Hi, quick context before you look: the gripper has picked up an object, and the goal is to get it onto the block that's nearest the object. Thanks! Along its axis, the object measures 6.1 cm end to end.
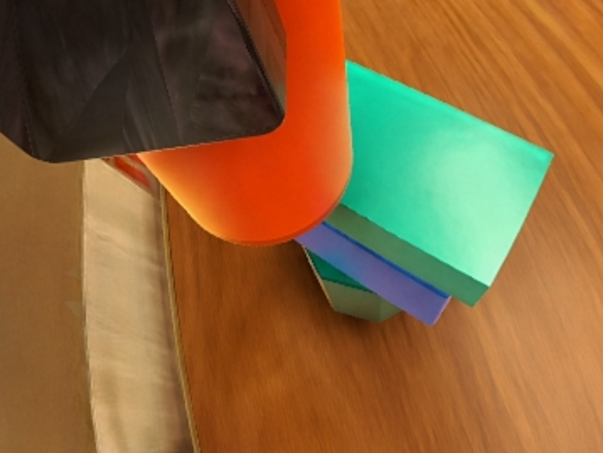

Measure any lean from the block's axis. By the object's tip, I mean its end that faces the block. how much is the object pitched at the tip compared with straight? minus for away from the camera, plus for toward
-3°

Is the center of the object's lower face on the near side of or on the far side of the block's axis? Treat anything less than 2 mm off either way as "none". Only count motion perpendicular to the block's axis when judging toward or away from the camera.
near side

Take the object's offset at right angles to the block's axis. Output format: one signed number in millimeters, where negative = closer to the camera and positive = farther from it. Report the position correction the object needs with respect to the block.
4
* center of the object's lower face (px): (263, 161)
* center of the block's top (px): (375, 138)
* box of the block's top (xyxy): [206, 35, 554, 288]
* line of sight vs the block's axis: 34°
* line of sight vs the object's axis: 31°
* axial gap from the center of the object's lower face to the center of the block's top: 6 mm
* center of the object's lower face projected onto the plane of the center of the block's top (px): (270, 179)
